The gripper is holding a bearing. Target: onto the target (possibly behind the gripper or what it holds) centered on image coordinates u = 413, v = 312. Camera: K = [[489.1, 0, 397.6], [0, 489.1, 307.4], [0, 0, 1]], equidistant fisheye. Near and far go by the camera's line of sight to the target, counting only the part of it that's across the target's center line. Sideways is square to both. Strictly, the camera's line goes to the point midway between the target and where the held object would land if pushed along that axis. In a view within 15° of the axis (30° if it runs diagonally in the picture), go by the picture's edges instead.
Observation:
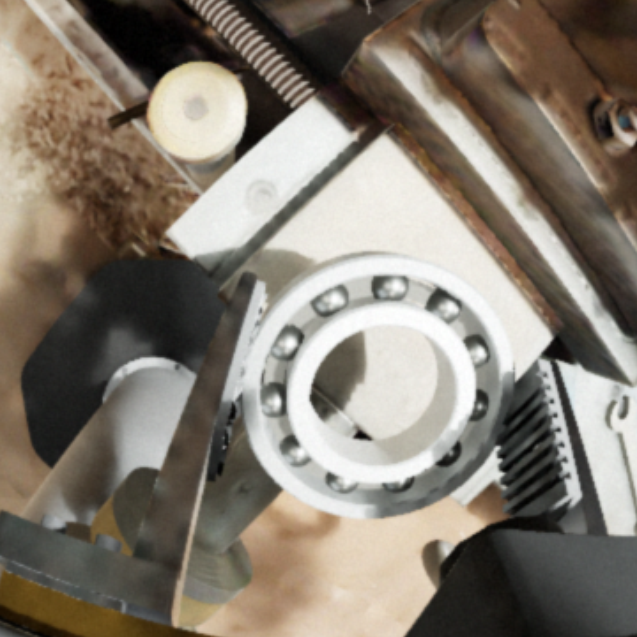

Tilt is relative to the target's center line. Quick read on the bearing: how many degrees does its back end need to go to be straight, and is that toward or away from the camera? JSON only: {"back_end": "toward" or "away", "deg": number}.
{"back_end": "away", "deg": 3}
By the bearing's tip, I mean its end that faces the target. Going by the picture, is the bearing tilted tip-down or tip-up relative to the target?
tip-up
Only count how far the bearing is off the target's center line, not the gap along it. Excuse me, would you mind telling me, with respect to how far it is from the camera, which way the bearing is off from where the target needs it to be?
Too near the camera
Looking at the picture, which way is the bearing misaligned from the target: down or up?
Down
